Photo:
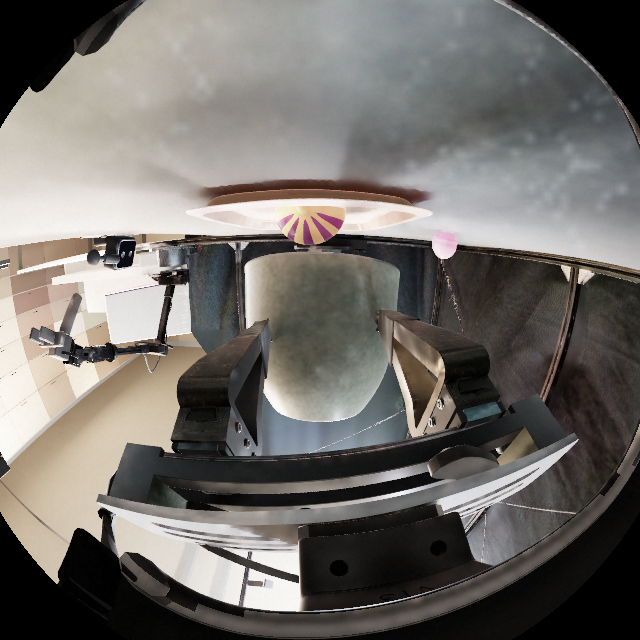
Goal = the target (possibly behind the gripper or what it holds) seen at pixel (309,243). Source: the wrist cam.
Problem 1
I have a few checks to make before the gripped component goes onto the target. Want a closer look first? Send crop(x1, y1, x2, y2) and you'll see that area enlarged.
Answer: crop(220, 180, 430, 390)
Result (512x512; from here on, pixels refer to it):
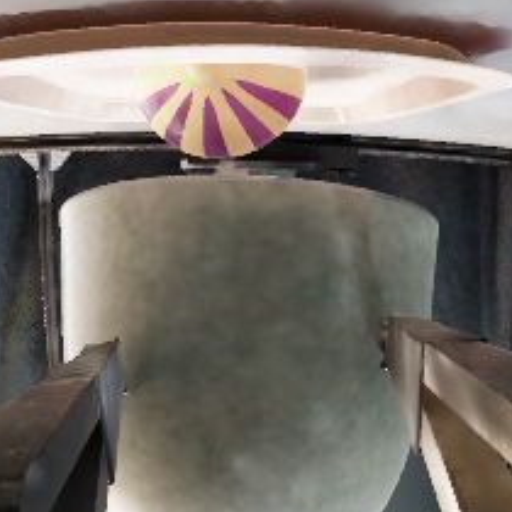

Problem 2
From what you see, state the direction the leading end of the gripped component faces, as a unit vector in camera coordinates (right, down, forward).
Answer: [0.03, -1.00, 0.00]

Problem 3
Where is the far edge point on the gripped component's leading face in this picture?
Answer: [244, 247]

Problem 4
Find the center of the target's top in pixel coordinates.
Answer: [217, 155]

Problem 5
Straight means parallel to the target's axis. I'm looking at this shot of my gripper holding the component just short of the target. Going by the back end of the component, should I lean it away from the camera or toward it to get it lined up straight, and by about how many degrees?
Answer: Away from the camera, 16°

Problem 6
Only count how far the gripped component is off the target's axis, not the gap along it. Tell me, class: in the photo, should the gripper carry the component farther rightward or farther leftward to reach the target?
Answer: It should carry it farther leftward.

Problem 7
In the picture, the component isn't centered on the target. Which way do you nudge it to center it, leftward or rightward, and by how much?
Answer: Leftward, 10.8 mm

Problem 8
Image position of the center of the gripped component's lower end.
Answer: [249, 220]

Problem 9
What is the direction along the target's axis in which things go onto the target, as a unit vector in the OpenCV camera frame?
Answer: [0.02, -0.96, -0.29]

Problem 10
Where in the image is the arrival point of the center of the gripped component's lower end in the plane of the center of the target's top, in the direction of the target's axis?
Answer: [250, 156]

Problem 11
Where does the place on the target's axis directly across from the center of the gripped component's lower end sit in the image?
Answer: [216, 220]

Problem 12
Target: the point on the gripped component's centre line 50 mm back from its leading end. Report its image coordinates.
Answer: [244, 371]

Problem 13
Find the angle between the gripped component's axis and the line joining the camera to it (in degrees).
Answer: 79°
